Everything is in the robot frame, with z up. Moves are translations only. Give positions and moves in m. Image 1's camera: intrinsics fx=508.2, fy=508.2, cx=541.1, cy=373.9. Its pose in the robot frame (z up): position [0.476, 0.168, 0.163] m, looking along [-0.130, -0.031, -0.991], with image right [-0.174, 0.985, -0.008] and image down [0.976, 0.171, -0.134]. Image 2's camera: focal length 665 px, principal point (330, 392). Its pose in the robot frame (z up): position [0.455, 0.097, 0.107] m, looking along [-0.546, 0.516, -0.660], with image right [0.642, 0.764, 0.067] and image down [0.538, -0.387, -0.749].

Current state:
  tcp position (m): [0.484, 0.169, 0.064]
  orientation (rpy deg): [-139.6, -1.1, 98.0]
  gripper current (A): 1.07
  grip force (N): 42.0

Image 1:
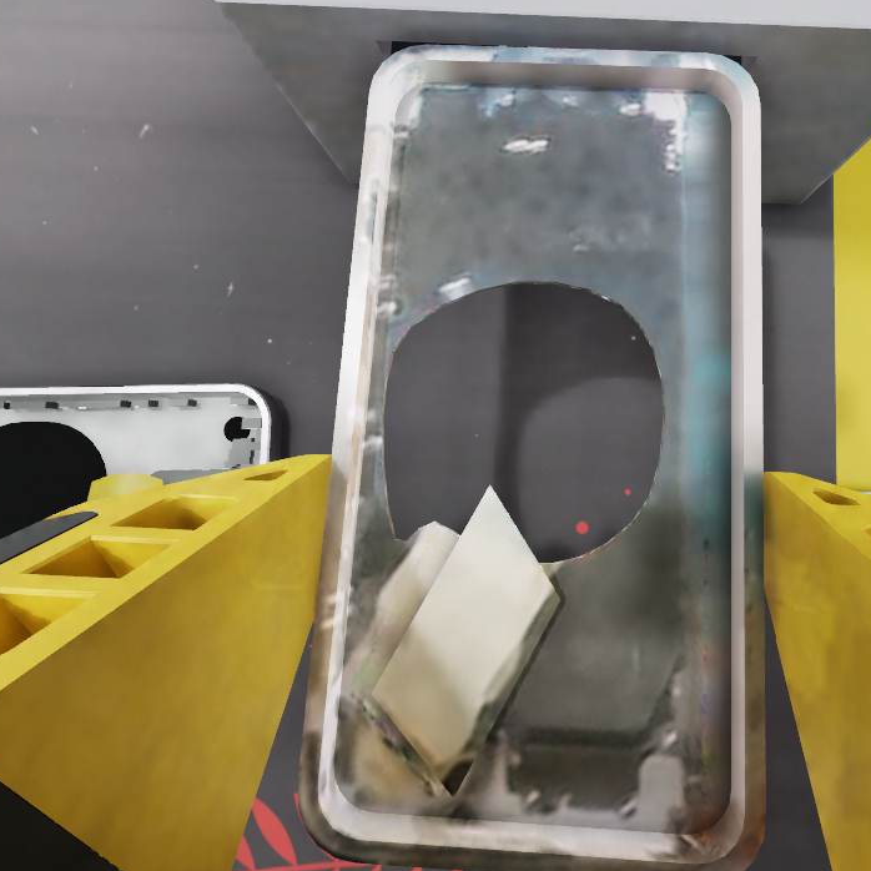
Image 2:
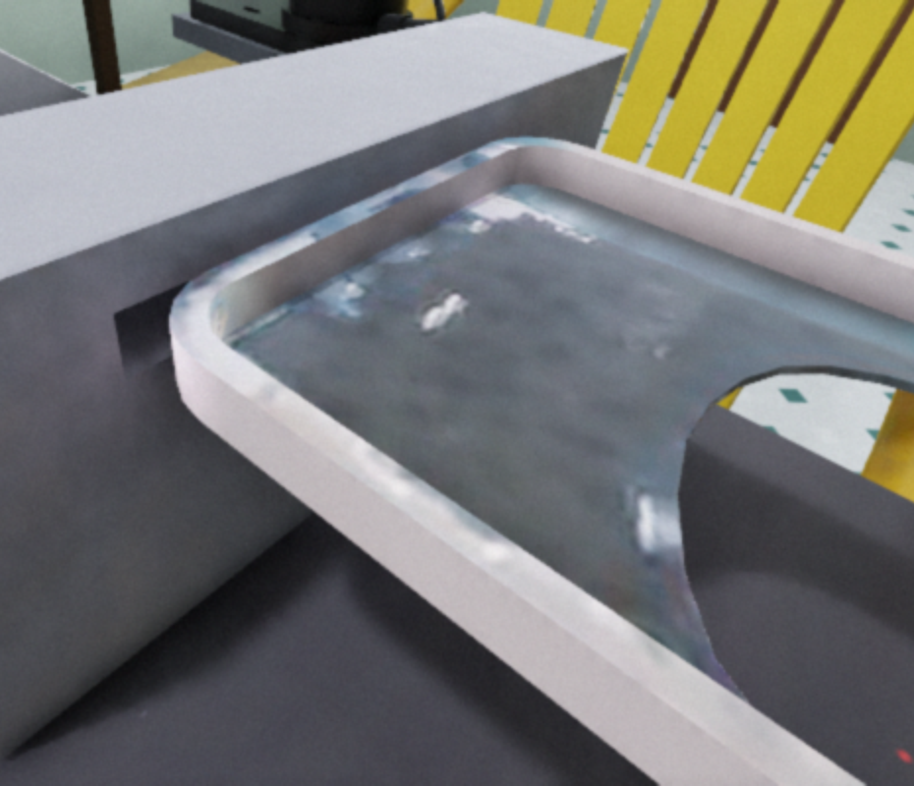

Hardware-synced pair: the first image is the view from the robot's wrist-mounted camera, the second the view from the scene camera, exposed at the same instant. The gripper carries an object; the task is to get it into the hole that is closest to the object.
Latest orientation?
[-139.6, -1.1, 98.0]
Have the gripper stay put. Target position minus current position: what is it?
[0.000, 0.000, 0.000]
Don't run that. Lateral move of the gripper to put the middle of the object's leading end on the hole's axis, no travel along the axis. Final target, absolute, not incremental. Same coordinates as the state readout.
[0.484, 0.169, 0.062]
